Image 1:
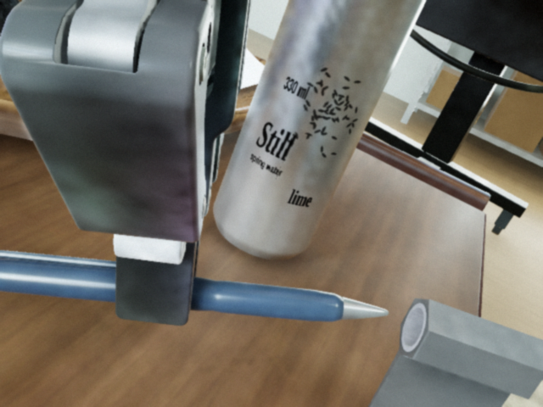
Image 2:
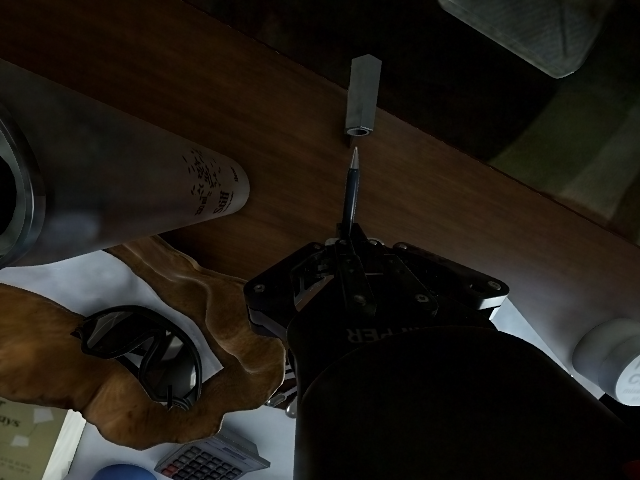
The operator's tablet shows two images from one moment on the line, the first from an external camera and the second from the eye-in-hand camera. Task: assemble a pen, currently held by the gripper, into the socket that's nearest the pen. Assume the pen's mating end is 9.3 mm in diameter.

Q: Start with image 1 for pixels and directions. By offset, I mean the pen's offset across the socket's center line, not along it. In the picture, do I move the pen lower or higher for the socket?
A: Move it lower in the picture.
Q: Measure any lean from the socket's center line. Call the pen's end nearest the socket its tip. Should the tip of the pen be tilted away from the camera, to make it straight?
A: Yes
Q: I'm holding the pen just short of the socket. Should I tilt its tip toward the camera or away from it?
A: Away from the camera.
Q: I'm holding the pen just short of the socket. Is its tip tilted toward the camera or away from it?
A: Toward the camera.
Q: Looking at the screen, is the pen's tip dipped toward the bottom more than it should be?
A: No
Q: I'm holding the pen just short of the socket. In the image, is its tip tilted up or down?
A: Up
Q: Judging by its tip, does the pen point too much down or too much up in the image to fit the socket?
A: up
